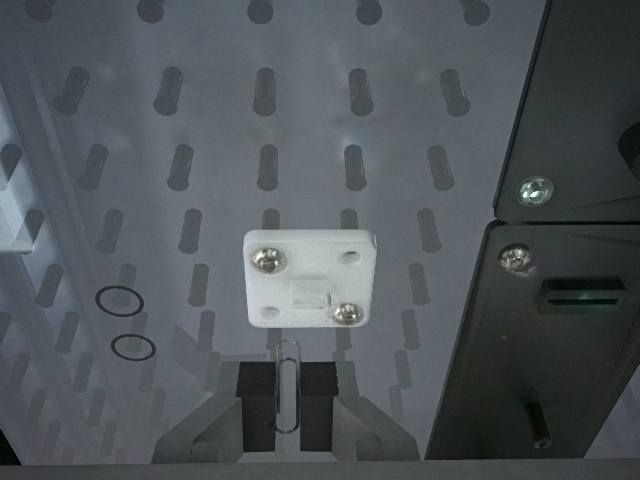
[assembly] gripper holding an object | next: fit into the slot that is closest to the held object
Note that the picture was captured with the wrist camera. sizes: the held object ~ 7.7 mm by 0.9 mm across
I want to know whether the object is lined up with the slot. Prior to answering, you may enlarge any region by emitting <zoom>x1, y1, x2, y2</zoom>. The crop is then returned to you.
<zoom>200, 250, 410, 460</zoom>
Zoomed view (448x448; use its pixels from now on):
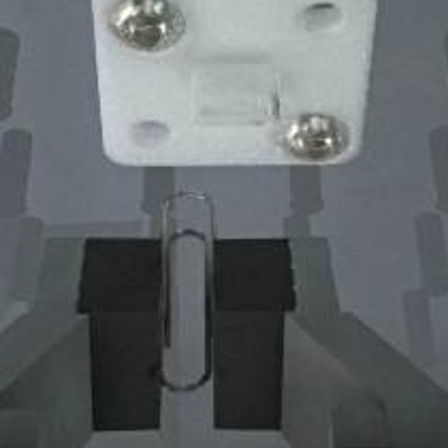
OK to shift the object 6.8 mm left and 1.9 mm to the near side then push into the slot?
Not yet. That move goes the wrong way. Tilt the object's rear end 9° to the far side, pivoting on its leading end. Move the object 6.8 mm right and 1.9 mm to the near side. Then slide it straight in.
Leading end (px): (188, 191)
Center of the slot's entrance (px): (236, 111)
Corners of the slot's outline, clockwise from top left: (202, 106), (269, 106), (269, 116), (202, 117)
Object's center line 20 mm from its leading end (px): (188, 299)
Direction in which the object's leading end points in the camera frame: [-0.04, -0.56, 0.82]
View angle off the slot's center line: 49°
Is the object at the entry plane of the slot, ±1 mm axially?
No
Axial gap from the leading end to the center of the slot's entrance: 12.7 mm
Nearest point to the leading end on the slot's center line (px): (237, 181)
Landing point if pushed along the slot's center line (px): (189, 120)
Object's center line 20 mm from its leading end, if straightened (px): (187, 315)
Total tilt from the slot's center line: 9°
